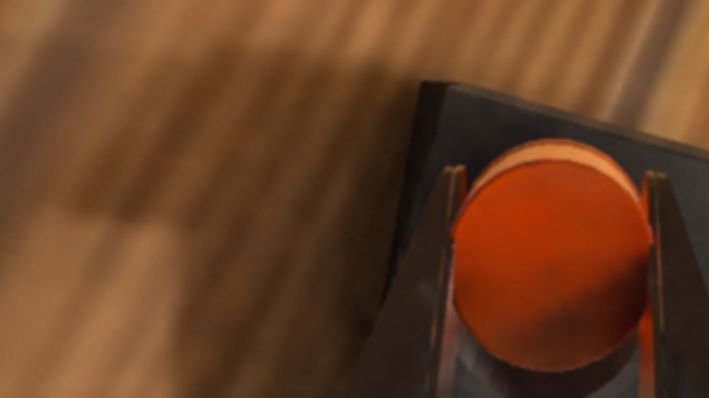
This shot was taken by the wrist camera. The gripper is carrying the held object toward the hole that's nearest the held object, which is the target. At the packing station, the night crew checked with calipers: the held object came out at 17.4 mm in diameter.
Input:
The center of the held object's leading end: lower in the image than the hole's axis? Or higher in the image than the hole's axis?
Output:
Higher
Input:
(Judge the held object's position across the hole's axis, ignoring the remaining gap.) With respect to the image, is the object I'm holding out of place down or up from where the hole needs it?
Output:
up
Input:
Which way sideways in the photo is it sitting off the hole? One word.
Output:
right
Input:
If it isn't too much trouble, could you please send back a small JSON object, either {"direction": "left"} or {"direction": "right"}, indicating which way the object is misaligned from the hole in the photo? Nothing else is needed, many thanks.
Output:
{"direction": "right"}
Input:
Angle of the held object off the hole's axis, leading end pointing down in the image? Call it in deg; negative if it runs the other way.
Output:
1
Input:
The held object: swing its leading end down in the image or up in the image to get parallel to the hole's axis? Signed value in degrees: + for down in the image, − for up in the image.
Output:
-1
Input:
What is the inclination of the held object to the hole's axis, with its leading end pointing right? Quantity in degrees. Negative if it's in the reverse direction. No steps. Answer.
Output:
-1
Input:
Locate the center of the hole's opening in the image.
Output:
x=545, y=303
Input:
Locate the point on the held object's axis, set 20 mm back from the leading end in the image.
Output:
x=551, y=259
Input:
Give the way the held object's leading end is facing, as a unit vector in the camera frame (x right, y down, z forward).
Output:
[-0.03, 0.04, 1.00]
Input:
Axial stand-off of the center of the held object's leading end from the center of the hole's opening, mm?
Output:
Unclear from nearly end-on: roughly 0 to 8 mm. A side view would settle it.
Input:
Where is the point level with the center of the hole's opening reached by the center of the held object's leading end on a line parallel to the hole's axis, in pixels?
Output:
x=554, y=225
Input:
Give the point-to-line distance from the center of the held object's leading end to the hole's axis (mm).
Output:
7.6 mm
